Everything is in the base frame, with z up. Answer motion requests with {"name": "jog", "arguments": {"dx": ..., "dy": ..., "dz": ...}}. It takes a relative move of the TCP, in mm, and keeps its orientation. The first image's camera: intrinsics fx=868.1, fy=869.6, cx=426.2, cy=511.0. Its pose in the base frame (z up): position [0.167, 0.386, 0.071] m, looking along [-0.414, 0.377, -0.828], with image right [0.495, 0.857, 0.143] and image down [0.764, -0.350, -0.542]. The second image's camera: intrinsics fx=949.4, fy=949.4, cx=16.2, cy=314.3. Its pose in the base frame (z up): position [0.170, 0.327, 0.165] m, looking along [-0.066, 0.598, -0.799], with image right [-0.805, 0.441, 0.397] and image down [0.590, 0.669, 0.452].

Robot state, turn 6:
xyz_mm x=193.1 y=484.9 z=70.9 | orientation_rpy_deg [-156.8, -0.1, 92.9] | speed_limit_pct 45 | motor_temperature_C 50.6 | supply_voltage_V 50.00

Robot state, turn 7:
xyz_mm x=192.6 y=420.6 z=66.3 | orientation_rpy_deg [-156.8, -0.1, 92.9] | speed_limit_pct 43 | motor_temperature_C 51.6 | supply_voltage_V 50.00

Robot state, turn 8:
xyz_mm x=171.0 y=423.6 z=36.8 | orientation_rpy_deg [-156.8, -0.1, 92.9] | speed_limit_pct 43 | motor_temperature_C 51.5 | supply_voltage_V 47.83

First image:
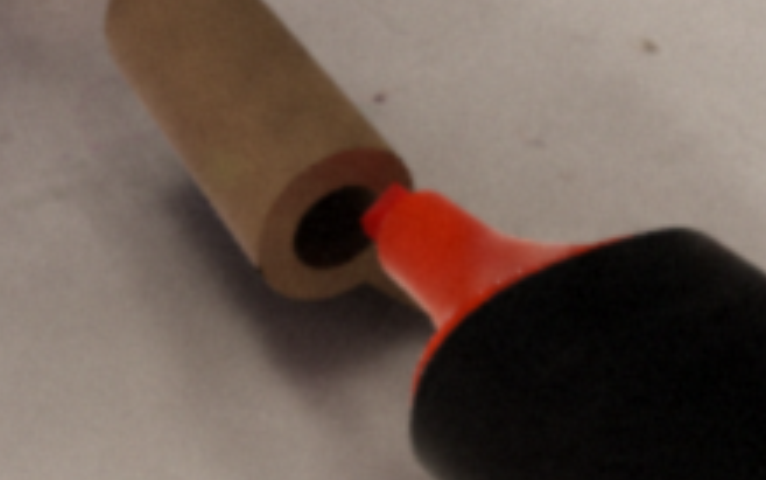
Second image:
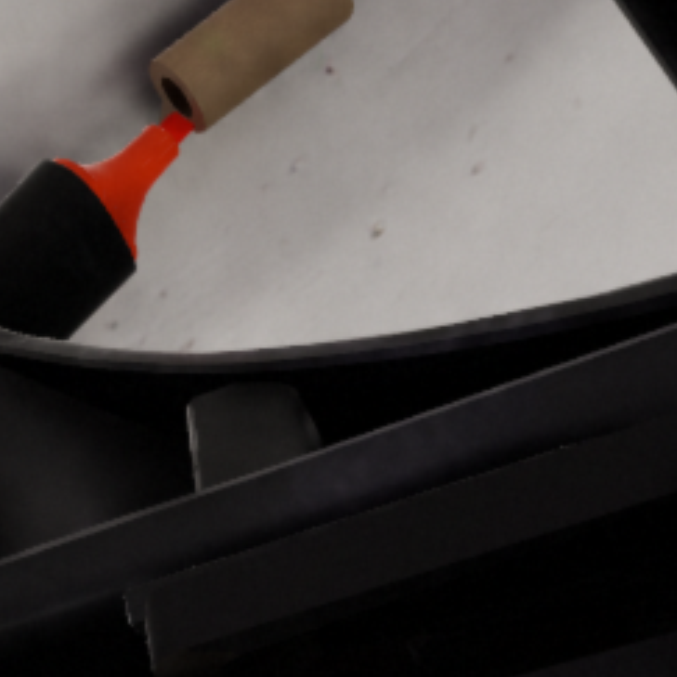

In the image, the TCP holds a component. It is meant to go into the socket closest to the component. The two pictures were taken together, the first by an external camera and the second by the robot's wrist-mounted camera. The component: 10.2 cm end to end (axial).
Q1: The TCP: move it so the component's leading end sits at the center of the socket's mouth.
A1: {"name": "jog", "arguments": {"dx": -0.6, "dy": -3.3, "dz": -2.3}}

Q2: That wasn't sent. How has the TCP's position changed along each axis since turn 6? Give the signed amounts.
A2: x=-22.1 y=-61.3 z=-34.1
